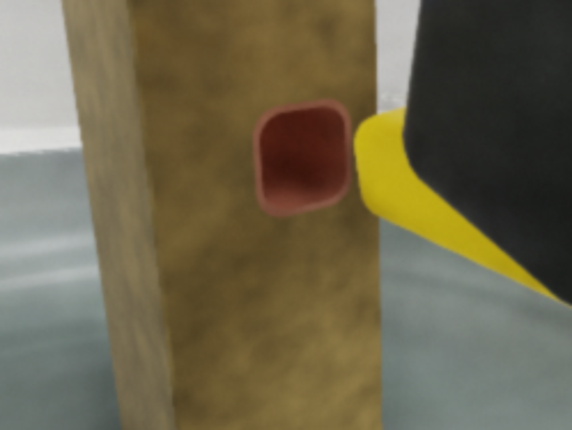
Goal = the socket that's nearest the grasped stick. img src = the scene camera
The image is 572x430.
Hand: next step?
Roll the grasped stick 7° clockwise, as seen from its tail end. Move the grasped stick 4 mm down in the image and 3 mm closer to the camera. Then slide it straight in.
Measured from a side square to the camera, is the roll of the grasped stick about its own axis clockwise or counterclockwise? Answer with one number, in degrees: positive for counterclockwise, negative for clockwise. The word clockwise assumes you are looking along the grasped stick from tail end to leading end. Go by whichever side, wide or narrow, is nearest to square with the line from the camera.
+32
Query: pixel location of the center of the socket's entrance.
(305, 158)
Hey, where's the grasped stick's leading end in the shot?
(388, 154)
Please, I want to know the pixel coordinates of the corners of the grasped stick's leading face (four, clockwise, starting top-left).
(343, 121), (419, 97), (429, 184), (356, 212)
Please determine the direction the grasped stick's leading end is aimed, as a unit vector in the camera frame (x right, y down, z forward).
[-0.56, -0.21, 0.80]
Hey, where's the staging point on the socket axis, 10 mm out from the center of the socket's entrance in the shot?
(349, 178)
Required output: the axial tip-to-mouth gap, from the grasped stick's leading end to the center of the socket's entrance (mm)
11
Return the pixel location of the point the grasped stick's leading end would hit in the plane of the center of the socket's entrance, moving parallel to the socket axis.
(337, 135)
